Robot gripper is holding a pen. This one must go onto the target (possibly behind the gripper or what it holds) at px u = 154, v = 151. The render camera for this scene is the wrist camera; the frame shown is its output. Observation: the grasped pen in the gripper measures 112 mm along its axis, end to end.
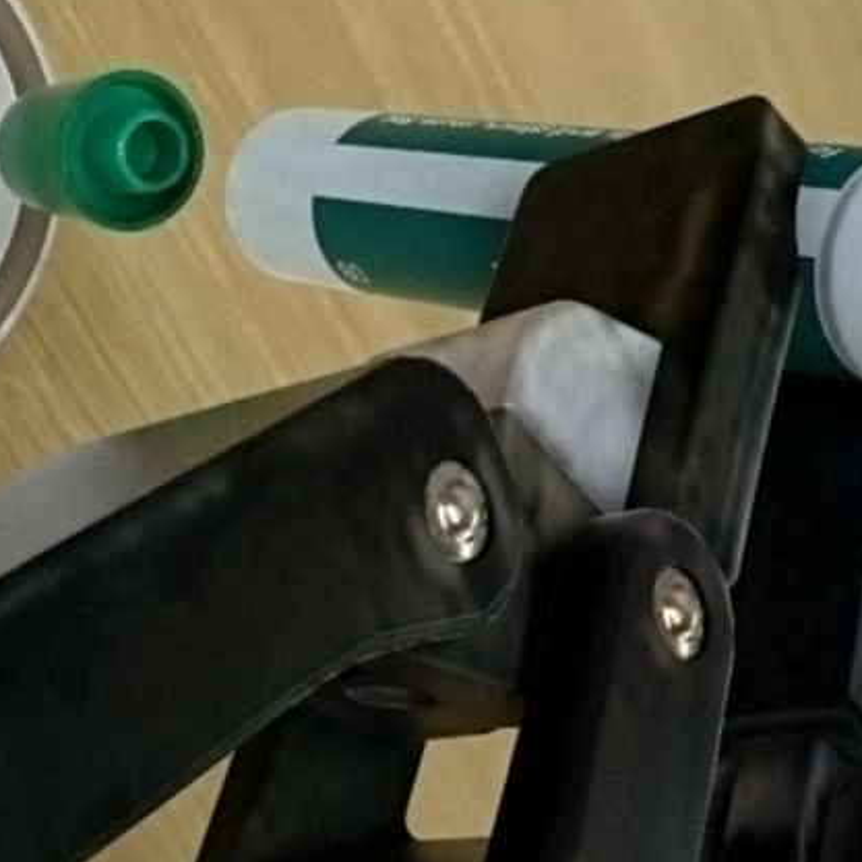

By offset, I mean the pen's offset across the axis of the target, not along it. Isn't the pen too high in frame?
No
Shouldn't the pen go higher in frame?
Yes
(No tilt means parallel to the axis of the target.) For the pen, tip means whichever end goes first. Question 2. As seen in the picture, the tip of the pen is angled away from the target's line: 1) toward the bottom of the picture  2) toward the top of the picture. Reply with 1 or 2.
2
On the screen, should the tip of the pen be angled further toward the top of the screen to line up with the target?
No
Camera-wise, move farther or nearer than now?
Nearer
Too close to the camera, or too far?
Too far.
